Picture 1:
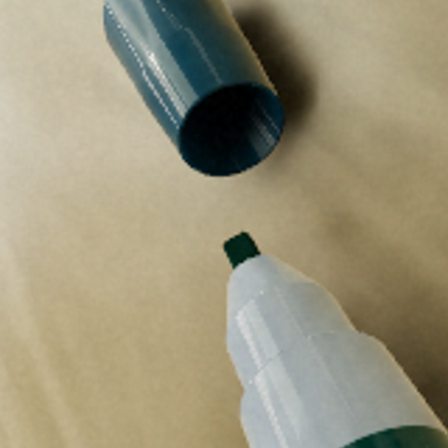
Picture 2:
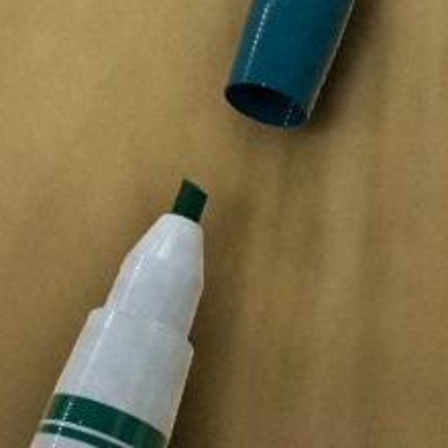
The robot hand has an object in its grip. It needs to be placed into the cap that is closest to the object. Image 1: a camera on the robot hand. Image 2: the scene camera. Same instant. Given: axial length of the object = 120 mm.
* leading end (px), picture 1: [237, 241]
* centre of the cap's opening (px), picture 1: [232, 130]
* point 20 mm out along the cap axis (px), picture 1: [291, 226]
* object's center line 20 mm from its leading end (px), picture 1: [302, 363]
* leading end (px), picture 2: [195, 180]
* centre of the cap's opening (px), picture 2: [265, 105]
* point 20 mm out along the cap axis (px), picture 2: [224, 220]
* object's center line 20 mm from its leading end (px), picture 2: [150, 303]
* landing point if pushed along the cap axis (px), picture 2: [228, 90]
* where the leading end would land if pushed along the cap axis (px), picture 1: [196, 164]
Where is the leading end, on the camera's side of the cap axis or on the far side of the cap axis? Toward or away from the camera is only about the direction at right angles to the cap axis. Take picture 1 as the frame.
far side
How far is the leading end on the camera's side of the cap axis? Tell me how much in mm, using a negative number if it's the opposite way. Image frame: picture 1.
-1.8
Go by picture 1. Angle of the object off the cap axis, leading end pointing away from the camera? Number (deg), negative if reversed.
1
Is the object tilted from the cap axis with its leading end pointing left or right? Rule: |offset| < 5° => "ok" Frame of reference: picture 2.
ok
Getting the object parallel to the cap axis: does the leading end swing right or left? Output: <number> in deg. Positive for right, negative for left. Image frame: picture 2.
0
